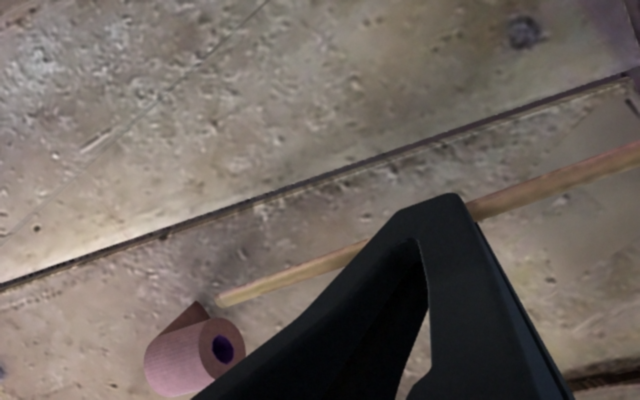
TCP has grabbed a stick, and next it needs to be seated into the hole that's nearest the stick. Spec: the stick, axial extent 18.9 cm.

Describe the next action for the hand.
Move the stick 11.9 mm toward the bottom of the picture and 2.6 mm toward the viewer. Then push it straight in.
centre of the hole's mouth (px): [223, 349]
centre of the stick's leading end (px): [220, 300]
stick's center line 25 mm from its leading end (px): [294, 274]
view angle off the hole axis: 45.3°
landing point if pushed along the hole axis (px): [217, 301]
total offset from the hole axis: 12.2 mm
